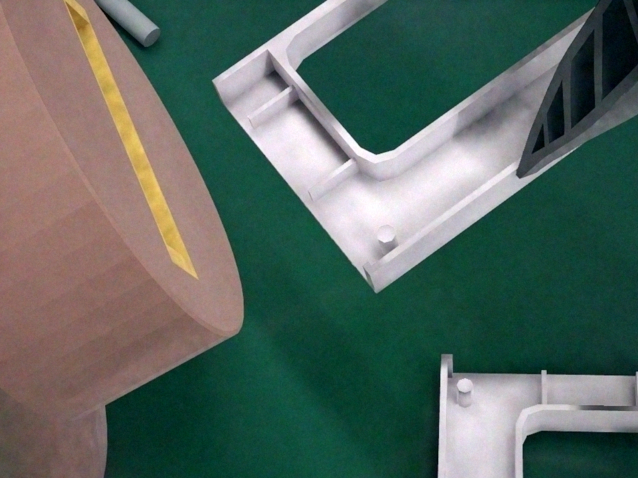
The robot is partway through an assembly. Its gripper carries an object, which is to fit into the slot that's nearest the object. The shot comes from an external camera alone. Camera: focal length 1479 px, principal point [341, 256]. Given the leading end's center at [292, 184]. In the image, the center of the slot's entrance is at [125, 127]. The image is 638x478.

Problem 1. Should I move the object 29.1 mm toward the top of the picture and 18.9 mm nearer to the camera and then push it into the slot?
Not yet. Swing the object's tail end 6° toward the bottom of the picture and 16° nearer to the camera, pivoting on its leading end. Then make that move, and push it straight in.
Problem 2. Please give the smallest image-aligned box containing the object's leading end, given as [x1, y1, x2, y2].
[211, 80, 376, 293]
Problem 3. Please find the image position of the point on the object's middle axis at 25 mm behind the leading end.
[379, 122]
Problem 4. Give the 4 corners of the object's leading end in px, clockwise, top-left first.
[211, 80], [370, 275], [376, 293], [222, 103]
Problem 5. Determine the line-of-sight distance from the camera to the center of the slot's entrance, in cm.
32.5 cm
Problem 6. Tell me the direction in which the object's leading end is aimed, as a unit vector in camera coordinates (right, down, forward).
[-0.81, 0.58, -0.12]
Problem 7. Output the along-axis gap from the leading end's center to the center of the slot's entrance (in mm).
22.9 mm
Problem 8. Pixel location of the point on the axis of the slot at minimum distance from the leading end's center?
[216, 75]
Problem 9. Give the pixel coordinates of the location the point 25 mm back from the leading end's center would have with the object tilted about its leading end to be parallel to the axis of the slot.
[387, 131]
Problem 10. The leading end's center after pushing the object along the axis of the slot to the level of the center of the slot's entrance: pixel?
[206, 232]
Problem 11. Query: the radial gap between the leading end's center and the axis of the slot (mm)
34.7 mm
